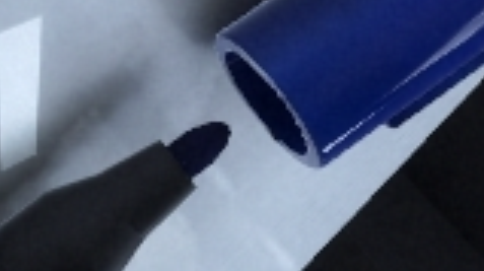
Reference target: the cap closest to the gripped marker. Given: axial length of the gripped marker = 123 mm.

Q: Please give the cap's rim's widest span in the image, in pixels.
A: 130 px

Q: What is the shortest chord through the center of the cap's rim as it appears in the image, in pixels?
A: 29 px

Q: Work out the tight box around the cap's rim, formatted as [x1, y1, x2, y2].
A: [225, 51, 307, 155]

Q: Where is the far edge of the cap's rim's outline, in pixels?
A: [253, 110]

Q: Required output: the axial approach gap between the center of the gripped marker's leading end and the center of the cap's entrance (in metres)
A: 0.004 m

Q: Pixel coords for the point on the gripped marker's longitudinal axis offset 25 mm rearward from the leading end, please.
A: [51, 258]

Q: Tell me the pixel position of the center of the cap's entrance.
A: [264, 102]

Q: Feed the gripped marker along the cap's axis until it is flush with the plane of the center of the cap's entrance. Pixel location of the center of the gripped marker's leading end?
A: [258, 104]

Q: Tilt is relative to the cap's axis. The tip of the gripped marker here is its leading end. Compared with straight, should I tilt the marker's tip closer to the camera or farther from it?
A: Farther from the camera.

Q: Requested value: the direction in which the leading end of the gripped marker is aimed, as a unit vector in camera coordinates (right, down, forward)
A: [0.79, -0.61, -0.08]

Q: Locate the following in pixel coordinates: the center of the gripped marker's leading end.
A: [229, 125]
